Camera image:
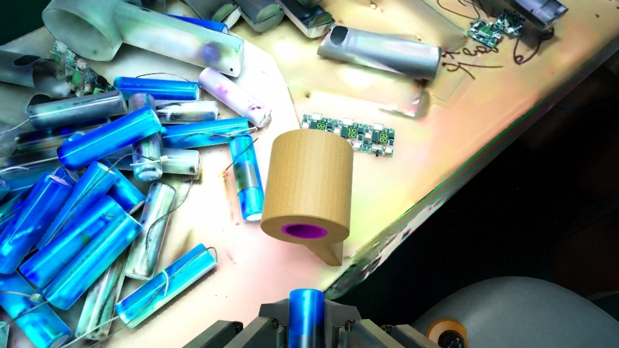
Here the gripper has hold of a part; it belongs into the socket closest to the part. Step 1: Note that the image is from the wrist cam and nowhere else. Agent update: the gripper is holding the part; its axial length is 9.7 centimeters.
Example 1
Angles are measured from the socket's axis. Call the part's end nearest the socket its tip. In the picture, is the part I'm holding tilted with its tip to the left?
Yes

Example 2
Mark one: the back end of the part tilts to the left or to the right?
right

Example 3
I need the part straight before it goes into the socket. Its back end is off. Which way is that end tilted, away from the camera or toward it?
Toward the camera.

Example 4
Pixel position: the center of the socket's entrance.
(304, 231)

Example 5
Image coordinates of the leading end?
(306, 292)

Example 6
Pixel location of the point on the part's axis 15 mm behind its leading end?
(306, 322)

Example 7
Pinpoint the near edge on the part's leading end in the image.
(307, 287)

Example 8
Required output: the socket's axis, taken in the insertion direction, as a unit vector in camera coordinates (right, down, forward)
[0.09, -0.89, 0.45]

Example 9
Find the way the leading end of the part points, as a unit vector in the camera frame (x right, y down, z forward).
[0.02, -0.87, 0.50]

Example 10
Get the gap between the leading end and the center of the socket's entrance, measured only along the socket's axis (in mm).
32.3

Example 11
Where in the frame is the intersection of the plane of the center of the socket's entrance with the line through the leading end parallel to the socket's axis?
(312, 232)

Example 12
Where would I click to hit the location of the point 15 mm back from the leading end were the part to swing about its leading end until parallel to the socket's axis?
(304, 323)
